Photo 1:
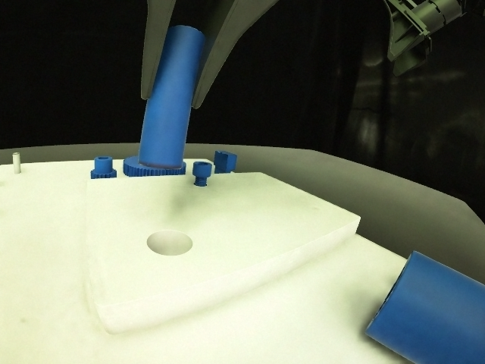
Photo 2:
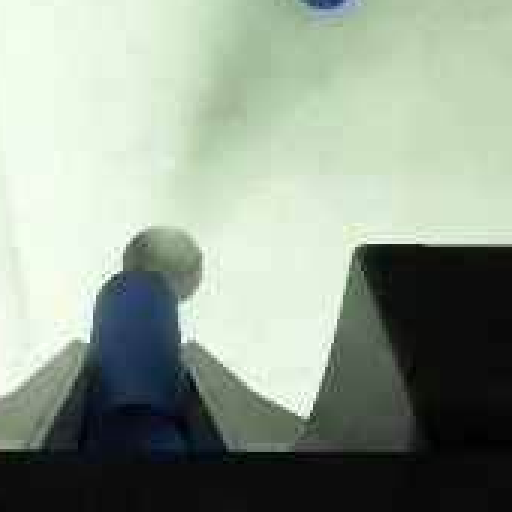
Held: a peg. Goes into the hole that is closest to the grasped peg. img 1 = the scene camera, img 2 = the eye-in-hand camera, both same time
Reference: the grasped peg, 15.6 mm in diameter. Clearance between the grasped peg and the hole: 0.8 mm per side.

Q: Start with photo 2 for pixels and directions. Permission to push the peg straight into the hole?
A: No. Tilt the peg's back end 3 degrees left and 9 degrees farther from the camera, pivoting on its leading end. Move the peg 4.2 mm right and 4.9 mm farther from the camera. Then slide it straight in.
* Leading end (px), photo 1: (159, 166)
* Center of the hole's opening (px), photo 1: (169, 241)
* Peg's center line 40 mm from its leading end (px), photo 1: (179, 56)
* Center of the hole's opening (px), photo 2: (162, 266)
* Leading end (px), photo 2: (135, 313)
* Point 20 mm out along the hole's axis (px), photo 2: (157, 320)
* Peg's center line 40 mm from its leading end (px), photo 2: (134, 431)
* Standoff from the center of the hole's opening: 27.2 mm
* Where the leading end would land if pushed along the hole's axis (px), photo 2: (146, 240)
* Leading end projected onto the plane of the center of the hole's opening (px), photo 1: (158, 234)
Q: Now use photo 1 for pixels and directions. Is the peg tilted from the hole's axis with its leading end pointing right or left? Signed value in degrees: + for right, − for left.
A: -3
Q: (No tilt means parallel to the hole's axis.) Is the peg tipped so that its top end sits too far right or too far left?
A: right
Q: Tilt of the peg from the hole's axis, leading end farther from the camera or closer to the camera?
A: Closer
